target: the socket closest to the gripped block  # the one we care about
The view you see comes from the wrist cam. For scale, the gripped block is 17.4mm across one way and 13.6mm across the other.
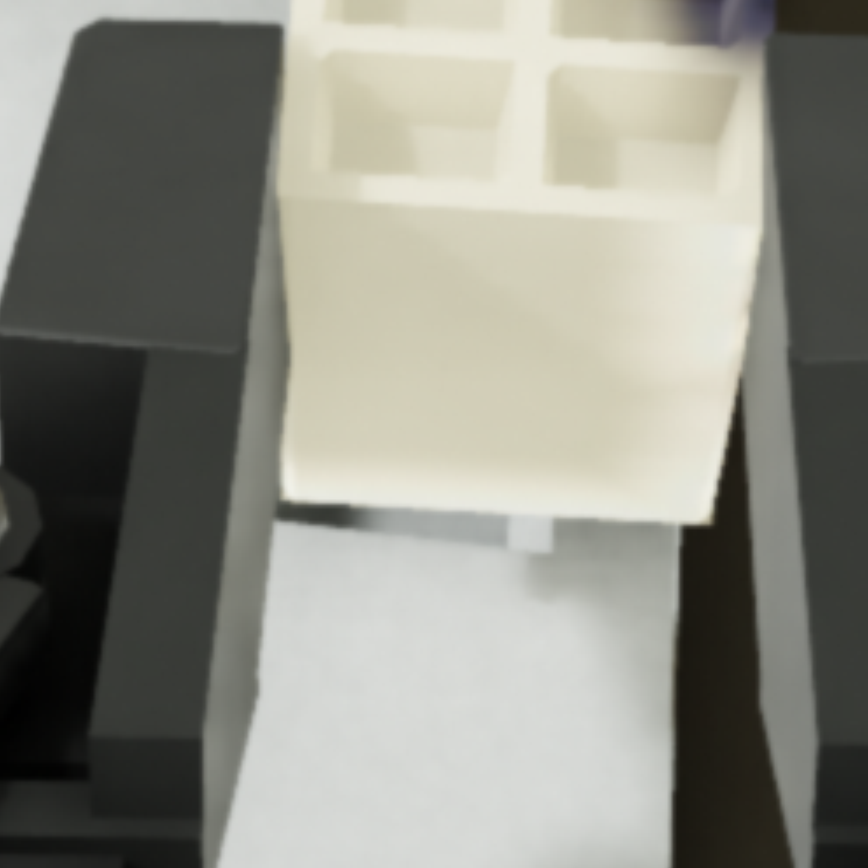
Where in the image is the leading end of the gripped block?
(505, 365)

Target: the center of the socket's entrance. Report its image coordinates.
(361, 386)

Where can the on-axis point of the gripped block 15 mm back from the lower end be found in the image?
(521, 178)

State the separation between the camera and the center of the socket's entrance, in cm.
17.0 cm

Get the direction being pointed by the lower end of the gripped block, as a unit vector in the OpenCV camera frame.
[-0.09, 0.49, 0.87]

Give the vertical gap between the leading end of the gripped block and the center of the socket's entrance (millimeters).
14

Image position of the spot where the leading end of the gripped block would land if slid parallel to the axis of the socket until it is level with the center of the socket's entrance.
(447, 504)

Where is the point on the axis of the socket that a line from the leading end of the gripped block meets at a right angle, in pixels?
(411, 239)

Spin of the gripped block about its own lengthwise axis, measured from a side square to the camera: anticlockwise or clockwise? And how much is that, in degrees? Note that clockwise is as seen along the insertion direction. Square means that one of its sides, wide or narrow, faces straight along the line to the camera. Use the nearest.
2° anticlockwise

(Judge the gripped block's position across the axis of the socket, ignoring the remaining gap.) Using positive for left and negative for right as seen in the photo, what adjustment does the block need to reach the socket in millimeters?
+5 mm

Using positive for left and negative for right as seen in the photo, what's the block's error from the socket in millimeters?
-5 mm

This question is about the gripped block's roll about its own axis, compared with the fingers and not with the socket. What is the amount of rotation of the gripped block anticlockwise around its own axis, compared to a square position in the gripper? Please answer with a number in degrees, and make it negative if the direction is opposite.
-1

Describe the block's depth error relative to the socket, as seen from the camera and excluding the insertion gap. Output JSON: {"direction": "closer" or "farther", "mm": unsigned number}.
{"direction": "closer", "mm": 4}

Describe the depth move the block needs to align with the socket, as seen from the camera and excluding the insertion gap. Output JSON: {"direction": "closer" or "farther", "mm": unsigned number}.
{"direction": "farther", "mm": 4}

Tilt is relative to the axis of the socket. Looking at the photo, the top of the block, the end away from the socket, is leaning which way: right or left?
left

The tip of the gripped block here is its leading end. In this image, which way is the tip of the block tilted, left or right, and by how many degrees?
Right, 8 degrees
